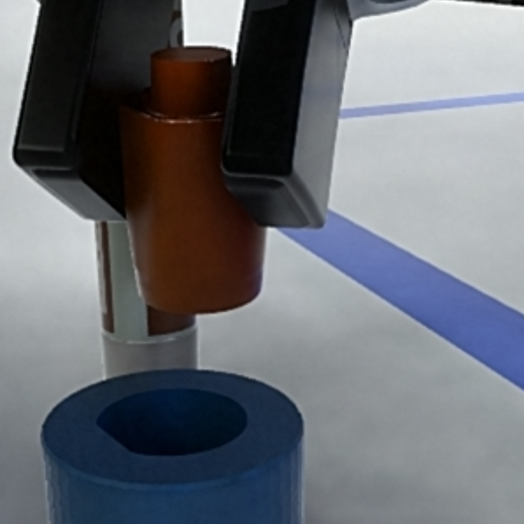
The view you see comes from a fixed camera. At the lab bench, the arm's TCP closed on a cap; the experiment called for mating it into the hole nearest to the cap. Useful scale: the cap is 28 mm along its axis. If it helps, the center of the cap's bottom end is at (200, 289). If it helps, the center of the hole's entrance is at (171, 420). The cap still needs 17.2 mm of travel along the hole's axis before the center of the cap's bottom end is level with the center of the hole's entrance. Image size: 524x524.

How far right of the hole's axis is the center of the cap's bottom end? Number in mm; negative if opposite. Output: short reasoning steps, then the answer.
Lower end at (200, 289), hole at (171, 420)
Gap along the axis ≈ 17.2 mm
Pushed straight in, it lands at (204, 419)
Its miss has a component of 32.8 px right
Scale that way ≈ 8.0 px/mm
Offset = 32.8 / 8.0 = 4.1 mm
=> 4.1
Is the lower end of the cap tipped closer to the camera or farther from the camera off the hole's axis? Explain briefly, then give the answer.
Lower end at (200, 289)
20 mm back along its center line: (194, 126)
If it were straight, that would be at (194, 123)
The difference has a component of 2.7 px closer to the camera
At about 1.58 px/mm, that's 2.7 / 1.58 = 1.7 mm
Its top leans asin(1.7 / 20) = 5° that way, so its lower end points farther from the camera
=> Farther
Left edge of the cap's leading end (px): (137, 291)
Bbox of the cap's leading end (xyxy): [137, 265, 263, 316]
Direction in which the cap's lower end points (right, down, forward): [0.04, 0.92, 0.39]
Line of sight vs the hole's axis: 64°
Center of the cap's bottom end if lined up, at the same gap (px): (166, 289)
